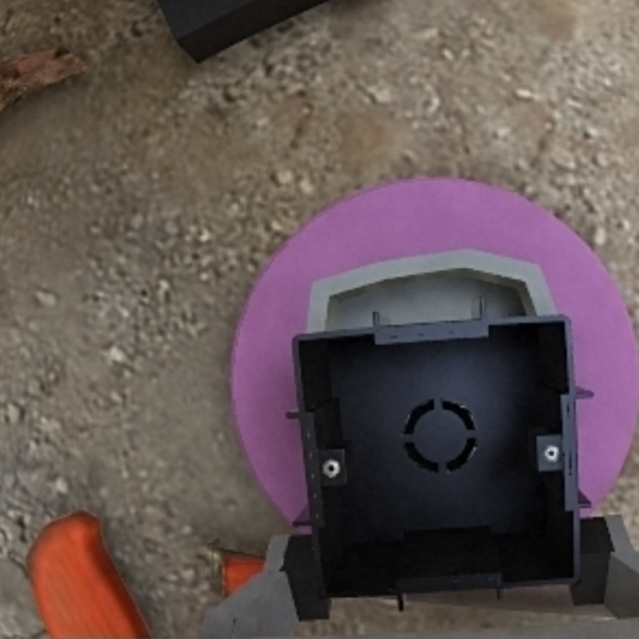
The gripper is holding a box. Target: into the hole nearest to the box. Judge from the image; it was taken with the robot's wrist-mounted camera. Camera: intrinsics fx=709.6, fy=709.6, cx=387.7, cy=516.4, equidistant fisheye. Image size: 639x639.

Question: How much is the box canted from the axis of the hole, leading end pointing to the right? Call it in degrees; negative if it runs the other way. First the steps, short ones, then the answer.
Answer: Leading end at (440, 435)
30 mm back along its center line: (440, 451)
If it were straight, that would be at (439, 450)
The difference has a component of 1.3 px to the right
At about 3.96 px/mm, that's 1.3 / 3.96 = 0.3 mm
Its back end leans asin(0.3 / 30) = 1° that way, so its leading end points to the left
Answer: -1
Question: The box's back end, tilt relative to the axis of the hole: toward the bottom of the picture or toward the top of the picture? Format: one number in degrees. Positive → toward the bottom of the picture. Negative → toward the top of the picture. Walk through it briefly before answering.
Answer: Leading end at (440, 435)
30 mm back along its center line: (440, 451)
If it were straight, that would be at (439, 450)
The difference has a component of 0.7 px toward the bottom of the picture
At about 3.92 px/mm, that's 0.7 / 3.92 = 0.2 mm
Its back end leans asin(0.2 / 30) = 0° that way
Answer: 0
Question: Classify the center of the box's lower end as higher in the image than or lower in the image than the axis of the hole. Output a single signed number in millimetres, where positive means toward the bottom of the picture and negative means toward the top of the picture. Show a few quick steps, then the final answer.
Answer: Leading end at (440, 435), hole at (434, 384)
Gap along the axis ≈ 27.1 mm
Pushed straight in, it lands at (440, 425)
Its miss has a component of 40.7 px toward the bottom of the picture
Scale that way ≈ 3.01 px/mm
Offset = 40.7 / 3.01 = 13.5 mm
Answer: 13.5
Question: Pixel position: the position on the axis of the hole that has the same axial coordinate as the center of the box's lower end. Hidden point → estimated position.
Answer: (433, 389)
